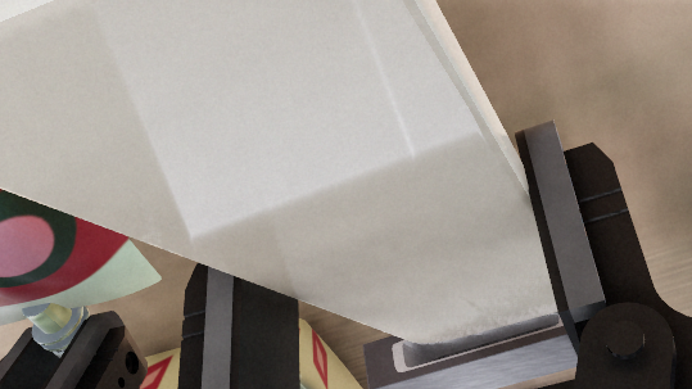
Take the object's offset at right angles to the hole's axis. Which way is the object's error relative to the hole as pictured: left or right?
Right

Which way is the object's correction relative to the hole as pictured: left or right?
Left

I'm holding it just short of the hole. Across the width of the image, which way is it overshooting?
To the right.

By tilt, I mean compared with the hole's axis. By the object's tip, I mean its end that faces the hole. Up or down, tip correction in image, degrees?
Down 8°

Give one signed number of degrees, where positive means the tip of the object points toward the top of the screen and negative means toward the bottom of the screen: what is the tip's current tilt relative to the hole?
8

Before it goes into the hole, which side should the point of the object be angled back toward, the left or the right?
It should be angled back toward the right.

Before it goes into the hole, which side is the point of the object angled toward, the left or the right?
It's angled toward the left.
